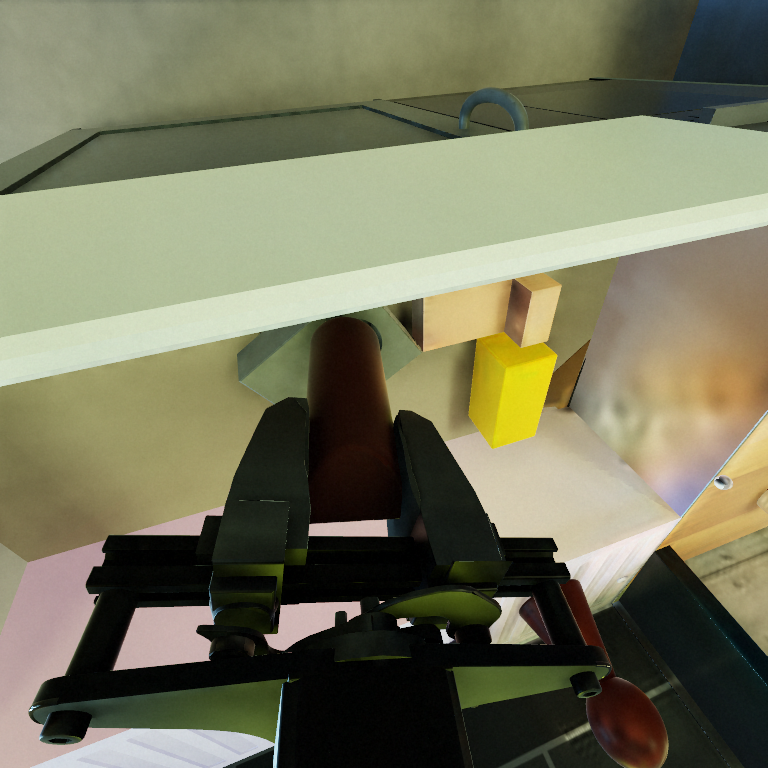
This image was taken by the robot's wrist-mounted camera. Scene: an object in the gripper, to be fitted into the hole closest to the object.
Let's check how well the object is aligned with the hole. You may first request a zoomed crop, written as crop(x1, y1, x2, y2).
crop(230, 230, 540, 540)
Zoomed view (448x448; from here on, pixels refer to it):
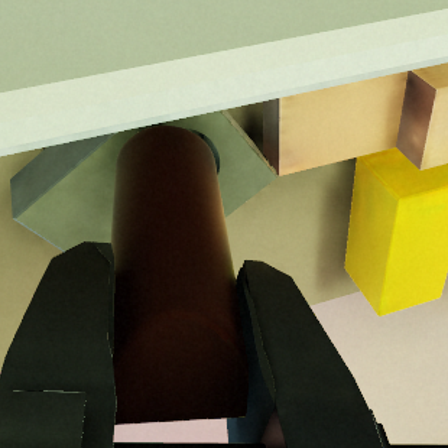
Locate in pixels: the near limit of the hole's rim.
(155, 132)
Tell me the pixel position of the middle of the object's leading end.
(165, 167)
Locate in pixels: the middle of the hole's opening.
(173, 171)
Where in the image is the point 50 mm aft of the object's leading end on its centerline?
(173, 305)
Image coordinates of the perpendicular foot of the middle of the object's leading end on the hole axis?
(178, 183)
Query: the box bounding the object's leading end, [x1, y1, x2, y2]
[115, 124, 215, 206]
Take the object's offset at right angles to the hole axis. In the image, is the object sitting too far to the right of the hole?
No
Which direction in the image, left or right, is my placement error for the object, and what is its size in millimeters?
Left, 1 mm
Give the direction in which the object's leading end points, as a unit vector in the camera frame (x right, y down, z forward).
[-0.11, -0.64, 0.76]
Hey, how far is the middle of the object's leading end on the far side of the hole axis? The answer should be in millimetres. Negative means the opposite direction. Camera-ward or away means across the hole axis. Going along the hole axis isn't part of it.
-7
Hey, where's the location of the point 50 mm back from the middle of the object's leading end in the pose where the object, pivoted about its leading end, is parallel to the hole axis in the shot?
(222, 297)
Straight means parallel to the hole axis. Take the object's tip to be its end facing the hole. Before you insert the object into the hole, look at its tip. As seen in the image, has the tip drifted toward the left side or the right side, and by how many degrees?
The right side, 11 degrees
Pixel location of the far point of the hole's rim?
(188, 206)
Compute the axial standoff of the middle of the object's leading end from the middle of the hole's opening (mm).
6 mm
